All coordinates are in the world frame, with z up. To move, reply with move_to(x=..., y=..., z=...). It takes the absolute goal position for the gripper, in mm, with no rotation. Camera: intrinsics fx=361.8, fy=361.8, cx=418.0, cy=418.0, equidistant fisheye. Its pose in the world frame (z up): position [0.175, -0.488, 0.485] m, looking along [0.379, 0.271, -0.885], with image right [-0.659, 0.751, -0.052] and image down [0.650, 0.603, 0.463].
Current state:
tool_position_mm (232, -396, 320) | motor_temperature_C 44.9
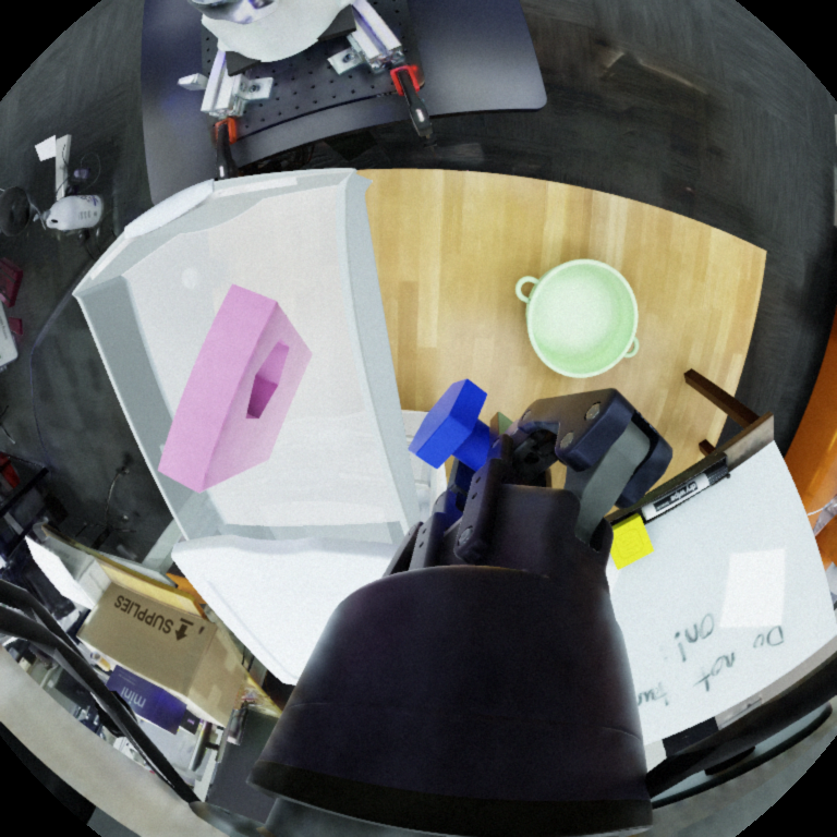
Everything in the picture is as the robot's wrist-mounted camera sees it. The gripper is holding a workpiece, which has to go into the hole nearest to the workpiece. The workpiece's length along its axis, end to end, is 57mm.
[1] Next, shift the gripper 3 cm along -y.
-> move_to(x=232, y=-426, z=320)

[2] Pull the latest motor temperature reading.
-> 44.9 C
